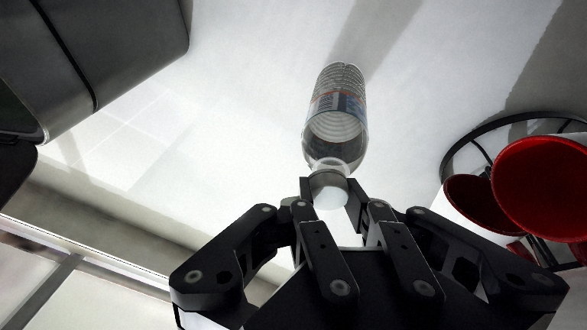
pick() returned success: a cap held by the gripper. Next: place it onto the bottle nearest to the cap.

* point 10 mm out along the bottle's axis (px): (329, 180)
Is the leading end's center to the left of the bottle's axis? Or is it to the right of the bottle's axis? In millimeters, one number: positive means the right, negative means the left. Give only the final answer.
-2.4
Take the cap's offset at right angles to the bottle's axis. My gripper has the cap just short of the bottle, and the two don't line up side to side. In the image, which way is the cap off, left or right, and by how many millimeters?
Left, 2.4 mm
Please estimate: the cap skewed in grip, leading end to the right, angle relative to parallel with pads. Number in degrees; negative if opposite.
2
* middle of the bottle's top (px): (330, 172)
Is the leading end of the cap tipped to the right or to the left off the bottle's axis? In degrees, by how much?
left, 10°
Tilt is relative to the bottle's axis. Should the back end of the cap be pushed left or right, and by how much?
Left, 10°
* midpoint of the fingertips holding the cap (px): (325, 189)
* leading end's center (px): (326, 183)
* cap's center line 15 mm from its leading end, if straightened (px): (324, 199)
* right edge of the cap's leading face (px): (347, 183)
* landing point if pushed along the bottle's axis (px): (329, 159)
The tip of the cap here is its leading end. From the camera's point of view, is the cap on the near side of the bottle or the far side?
The near side.
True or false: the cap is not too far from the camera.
True
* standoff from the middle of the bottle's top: 27.1 mm
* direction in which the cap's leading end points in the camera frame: [0.02, -0.68, 0.73]
